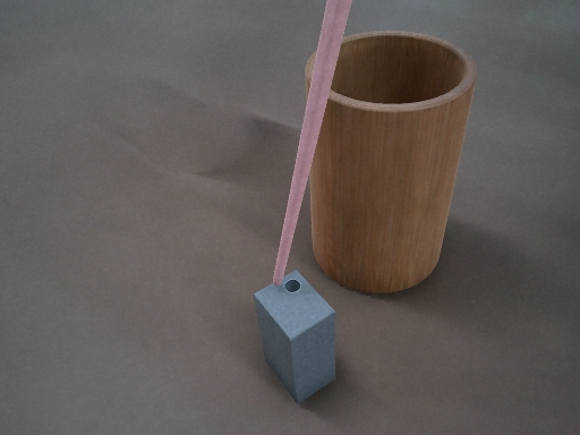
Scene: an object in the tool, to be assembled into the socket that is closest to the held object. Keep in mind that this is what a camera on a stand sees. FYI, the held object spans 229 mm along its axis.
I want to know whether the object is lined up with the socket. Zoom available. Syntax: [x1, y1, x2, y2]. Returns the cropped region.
[230, 210, 350, 330]
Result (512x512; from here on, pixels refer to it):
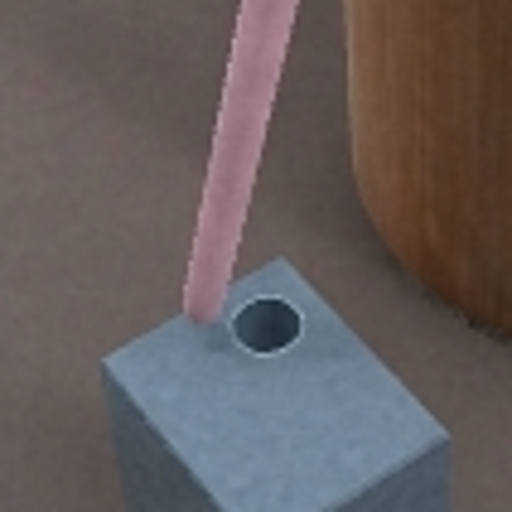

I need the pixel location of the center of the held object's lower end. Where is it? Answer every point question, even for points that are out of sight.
(199,320)

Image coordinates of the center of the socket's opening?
(267,325)

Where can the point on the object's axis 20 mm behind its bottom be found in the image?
(230,176)

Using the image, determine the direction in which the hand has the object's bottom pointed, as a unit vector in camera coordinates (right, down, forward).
[-0.18, 0.81, 0.55]

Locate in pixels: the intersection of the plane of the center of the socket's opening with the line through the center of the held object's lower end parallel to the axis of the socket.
(201,338)

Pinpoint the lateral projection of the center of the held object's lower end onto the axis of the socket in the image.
(265,307)

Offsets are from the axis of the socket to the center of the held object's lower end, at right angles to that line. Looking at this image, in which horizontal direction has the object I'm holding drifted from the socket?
To the left.

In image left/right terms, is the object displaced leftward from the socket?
Yes

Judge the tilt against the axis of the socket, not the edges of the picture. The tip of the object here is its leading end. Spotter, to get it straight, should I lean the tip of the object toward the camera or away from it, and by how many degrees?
Away from the camera, 8°

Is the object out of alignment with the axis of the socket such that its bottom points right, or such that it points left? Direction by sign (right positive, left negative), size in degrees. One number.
-15
